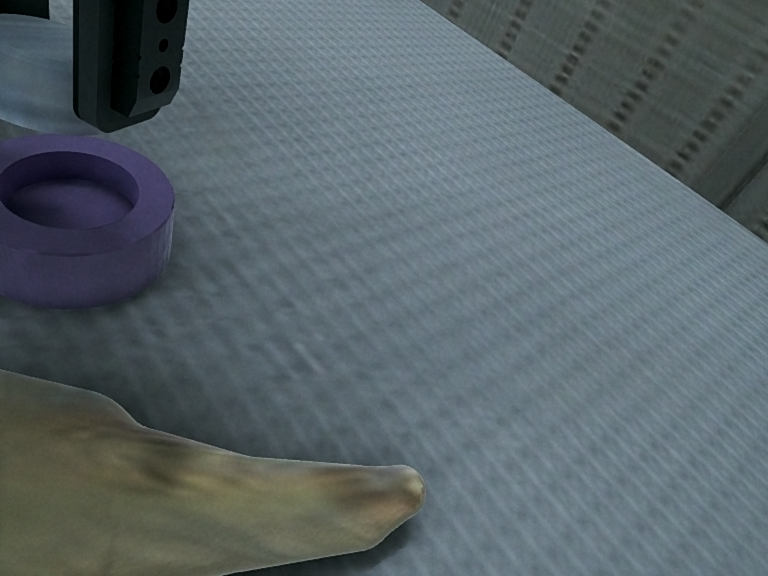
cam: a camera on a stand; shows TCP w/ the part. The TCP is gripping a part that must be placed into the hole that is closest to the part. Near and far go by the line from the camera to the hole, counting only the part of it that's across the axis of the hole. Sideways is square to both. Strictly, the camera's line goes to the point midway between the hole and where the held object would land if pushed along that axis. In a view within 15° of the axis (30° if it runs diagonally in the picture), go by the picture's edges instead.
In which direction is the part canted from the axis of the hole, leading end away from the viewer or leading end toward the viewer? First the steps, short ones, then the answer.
If it were straight, the part would be seen about 59° from end-on
It's seen about 68° from end-on
Its tail end leans 68 - 59 = 9° away from the viewer, so its leading end points toward the viewer
Answer: toward

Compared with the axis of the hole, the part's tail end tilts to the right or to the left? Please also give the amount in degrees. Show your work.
Leading end at (50, 106)
10 mm back along its center line: (53, 67)
If it were straight, that would be at (47, 68)
The difference has a component of 6.4 px to the right
At about 4.86 px/mm, that's 6.4 / 4.86 = 1.3 mm
Its tail end leans asin(1.3 / 10) = 7° that way, so its leading end points to the left
Answer: right, 7 deg

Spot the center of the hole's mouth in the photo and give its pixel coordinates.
(71, 187)

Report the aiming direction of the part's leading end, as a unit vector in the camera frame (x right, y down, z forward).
[-0.36, 0.79, 0.49]

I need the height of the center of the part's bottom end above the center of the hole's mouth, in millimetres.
24.5 mm

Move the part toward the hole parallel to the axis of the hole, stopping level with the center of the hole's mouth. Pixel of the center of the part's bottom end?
(57, 186)

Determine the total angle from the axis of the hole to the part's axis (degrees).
11 deg
